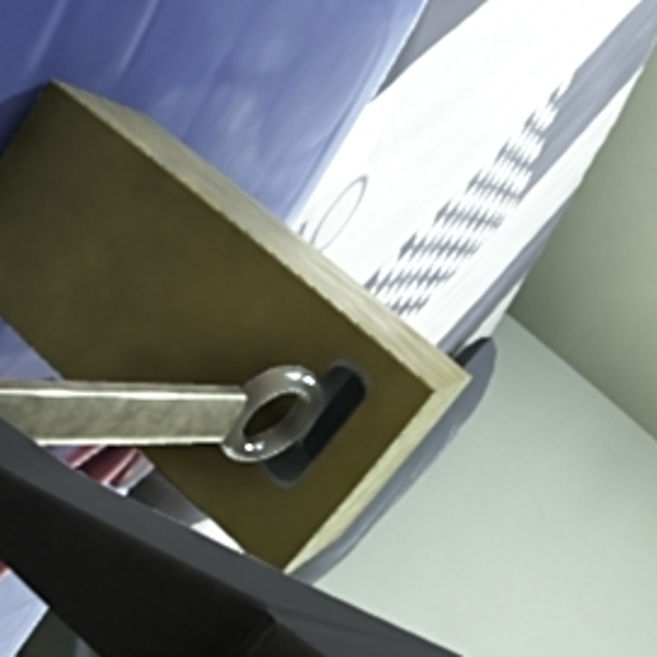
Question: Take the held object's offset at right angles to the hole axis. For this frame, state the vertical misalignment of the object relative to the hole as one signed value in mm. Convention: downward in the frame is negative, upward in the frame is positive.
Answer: +2 mm
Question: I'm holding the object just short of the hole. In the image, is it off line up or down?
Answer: up
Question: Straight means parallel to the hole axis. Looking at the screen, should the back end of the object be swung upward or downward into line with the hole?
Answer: downward
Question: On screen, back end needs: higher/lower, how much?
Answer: Lower, 11°
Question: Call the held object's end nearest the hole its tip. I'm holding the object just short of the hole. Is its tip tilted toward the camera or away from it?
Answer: Toward the camera.
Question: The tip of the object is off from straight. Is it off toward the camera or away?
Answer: toward
